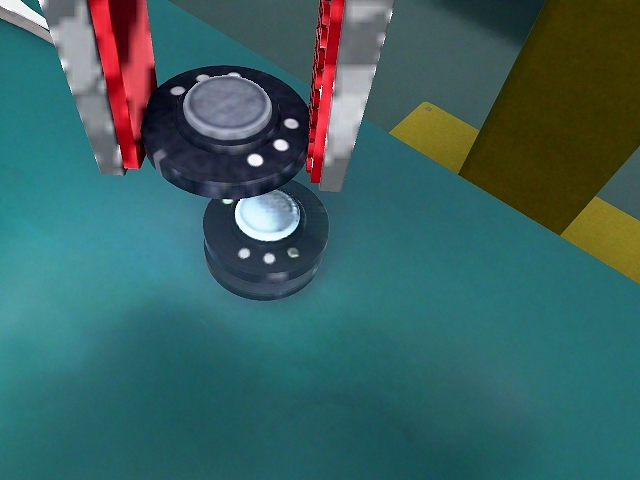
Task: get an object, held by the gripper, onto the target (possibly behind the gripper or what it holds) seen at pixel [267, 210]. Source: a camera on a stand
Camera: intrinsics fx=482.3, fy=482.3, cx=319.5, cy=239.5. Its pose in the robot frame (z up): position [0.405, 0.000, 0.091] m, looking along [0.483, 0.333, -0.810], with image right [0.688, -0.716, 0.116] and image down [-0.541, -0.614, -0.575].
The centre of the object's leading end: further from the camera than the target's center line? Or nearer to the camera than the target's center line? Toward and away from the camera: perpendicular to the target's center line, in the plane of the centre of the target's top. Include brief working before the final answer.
Lower end at (229, 136), target at (267, 210)
Gap along the axis ≈ 30.1 mm
Pushed straight on, it lands at (233, 219)
Its miss has a component of 9.2 px nearer to the camera
Scale that way ≈ 2.86 px/mm
Offset = 9.2 / 2.86 = 3.2 mm
Answer: Nearer
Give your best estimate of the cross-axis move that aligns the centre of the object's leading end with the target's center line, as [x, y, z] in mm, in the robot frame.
[9.2, -3.8, 0.0]
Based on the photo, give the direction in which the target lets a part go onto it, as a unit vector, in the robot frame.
[0.00, 0.00, -1.00]
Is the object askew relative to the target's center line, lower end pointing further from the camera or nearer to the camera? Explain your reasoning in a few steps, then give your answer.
If it were straight, the object would be seen about 47° from end-on
It's seen about 45° from end-on
Its back end leans 47 - 45 = 2° nearer to the camera, so its lower end points further from the camera
Answer: Further
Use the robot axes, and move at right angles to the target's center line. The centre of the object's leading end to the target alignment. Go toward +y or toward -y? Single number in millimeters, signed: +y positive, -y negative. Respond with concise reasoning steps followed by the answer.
Move to the right ≈ 9.4 mm, along [0.75, -0.66, 0.00]
Move further from the camera ≈ 3.2 mm, along [0.66, 0.75, 0.00]
y: 9.4 × -0.66 + 3.2 × 0.75 = -3.8 mm
Answer: -3.8
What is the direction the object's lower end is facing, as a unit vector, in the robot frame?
[0.01, 0.03, -1.00]
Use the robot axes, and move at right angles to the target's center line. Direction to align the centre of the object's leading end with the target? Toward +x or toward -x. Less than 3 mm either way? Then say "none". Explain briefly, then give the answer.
Move to the right ≈ 9.4 mm, along [0.75, -0.66, 0.00]
Move further from the camera ≈ 3.2 mm, along [0.66, 0.75, 0.00]
x: 9.4 × 0.75 + 3.2 × 0.66 = 9.2 mm
Answer: +x
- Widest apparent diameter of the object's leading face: 167 px
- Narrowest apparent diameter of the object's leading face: 118 px
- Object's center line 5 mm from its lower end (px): (228, 119)
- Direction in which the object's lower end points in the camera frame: [-0.13, 0.55, 0.83]
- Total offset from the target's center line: 9.9 mm
